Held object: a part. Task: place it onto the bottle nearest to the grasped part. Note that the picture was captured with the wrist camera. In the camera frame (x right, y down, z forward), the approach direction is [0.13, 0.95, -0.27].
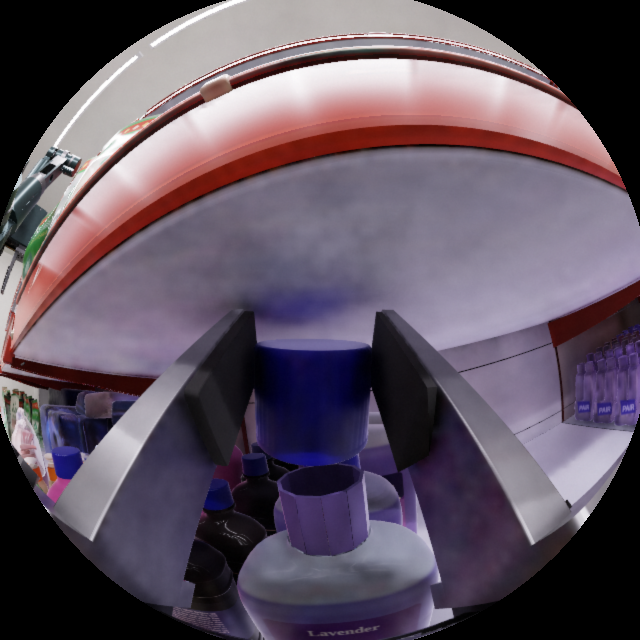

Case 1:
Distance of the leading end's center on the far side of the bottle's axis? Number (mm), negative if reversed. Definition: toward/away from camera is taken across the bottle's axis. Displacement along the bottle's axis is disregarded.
-3.2
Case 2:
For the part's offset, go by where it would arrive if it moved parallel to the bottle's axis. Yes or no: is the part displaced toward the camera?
Yes
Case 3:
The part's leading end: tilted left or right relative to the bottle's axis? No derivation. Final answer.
left
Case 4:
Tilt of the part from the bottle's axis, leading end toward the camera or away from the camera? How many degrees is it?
16° away
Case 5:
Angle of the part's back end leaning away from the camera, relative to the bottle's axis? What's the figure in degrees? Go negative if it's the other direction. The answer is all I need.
-16
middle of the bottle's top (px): (319,478)
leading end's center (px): (311,434)
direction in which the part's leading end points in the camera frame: [-0.02, 1.00, 0.00]
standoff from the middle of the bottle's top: 19.0 mm
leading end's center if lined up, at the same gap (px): (313,432)
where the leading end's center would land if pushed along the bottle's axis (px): (318,481)
